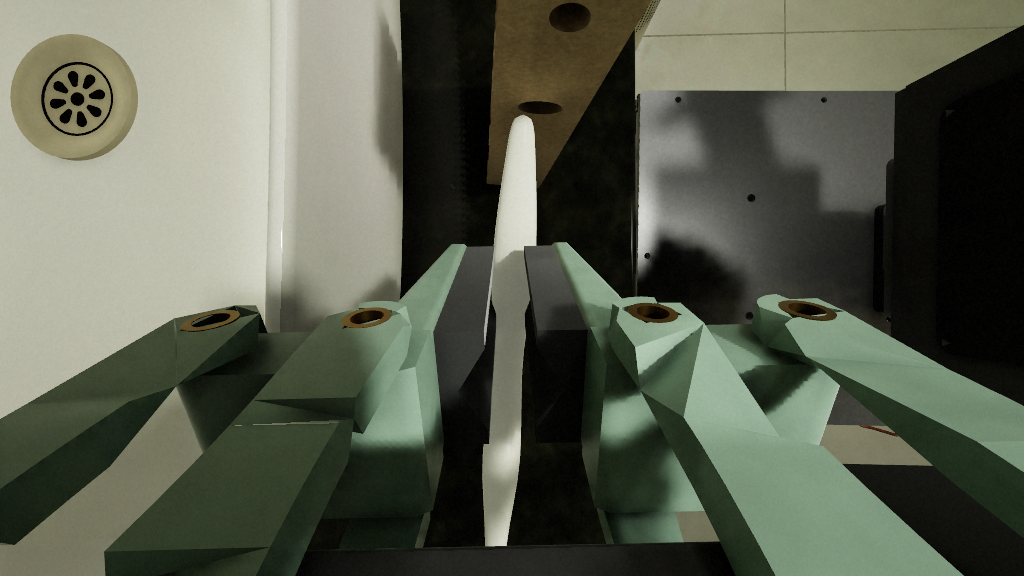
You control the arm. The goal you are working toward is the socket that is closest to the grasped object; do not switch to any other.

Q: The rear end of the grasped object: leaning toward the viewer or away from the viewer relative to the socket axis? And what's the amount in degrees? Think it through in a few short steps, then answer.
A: If it were straight, the grasped object would be seen about 66° from end-on
It's seen about 55° from end-on
Its rear end leans 66 - 55 = 11° toward the viewer, so its leading end points away from the viewer
Answer: 11° toward

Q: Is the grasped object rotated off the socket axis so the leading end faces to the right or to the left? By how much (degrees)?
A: 0°
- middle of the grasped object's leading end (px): (523, 115)
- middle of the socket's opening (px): (539, 107)
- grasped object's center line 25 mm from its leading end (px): (518, 189)
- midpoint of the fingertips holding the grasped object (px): (509, 285)
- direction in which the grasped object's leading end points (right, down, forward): [0.06, -0.98, 0.19]
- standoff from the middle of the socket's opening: 2.8 mm
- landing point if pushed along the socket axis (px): (523, 106)
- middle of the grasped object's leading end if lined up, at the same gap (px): (539, 116)
